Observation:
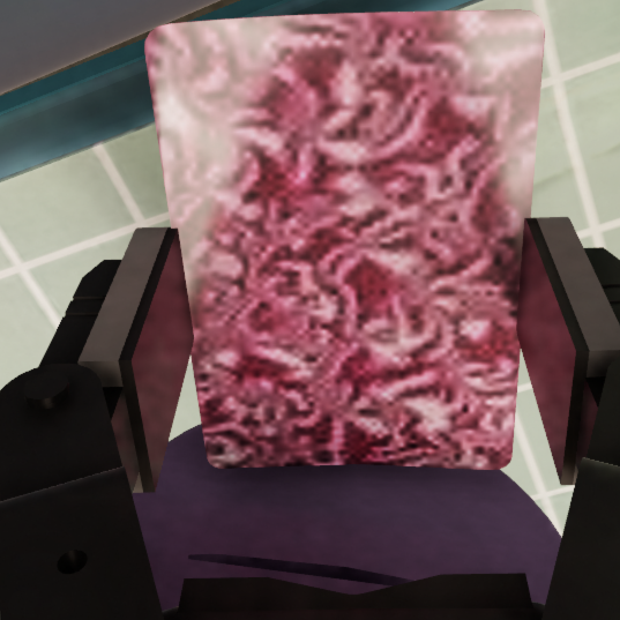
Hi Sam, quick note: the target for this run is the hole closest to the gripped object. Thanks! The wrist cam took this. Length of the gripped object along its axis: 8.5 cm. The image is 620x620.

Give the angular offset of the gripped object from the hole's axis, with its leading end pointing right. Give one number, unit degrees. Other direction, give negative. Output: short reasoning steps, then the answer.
Leading end at (358, 467)
50 mm back along its center line: (350, 234)
If it were straight, that would be at (414, 239)
The difference has a component of 62.1 px left
At about 6.33 px/mm, that's 62.1 / 6.33 = 9.8 mm
Its rear end leans asin(9.8 / 50) = 11° that way, so its leading end points right
Answer: 11
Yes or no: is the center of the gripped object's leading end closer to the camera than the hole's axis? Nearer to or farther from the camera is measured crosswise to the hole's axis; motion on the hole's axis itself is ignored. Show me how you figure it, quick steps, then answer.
Leading end at (358, 467), hole at (347, 573)
Gap along the axis ≈ 11.6 mm
Pushed straight in, it lands at (348, 510)
Its miss has a component of 60.9 px farther from the camera
Scale that way ≈ 4.29 px/mm
Offset = 60.9 / 4.29 = 14.2 mm
Answer: no
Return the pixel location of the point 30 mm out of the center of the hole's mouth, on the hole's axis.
(378, 450)
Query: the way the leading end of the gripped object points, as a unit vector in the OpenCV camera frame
[0.04, 0.87, 0.49]
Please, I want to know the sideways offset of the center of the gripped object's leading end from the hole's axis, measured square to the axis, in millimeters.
14.4
